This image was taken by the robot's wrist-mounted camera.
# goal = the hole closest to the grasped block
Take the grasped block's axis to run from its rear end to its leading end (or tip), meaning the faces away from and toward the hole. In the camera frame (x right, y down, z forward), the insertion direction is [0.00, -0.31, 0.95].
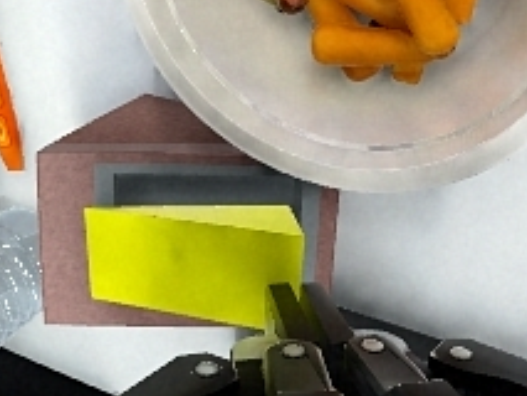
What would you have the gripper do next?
Tilt the grasped block's rear end 5.2° toward the top of the picture, pivoting on its leading end. Shift the grasped block 8.3 mm right. Then guide it straight in.
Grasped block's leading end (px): (187, 252)
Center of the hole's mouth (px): (208, 225)
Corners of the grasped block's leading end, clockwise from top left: (84, 207), (288, 204), (283, 294), (90, 297)
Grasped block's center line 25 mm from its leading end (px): (190, 286)
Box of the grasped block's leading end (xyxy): [84, 204, 288, 297]
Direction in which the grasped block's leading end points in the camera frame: [0.00, -0.40, 0.92]
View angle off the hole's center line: 14.5°
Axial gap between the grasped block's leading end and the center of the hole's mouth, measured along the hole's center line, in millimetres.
Unclear from nearly end-on: roughly 24 to 47 mm. A look from the side would settle it.
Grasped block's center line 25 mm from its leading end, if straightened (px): (190, 279)
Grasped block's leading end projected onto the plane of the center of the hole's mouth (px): (184, 226)
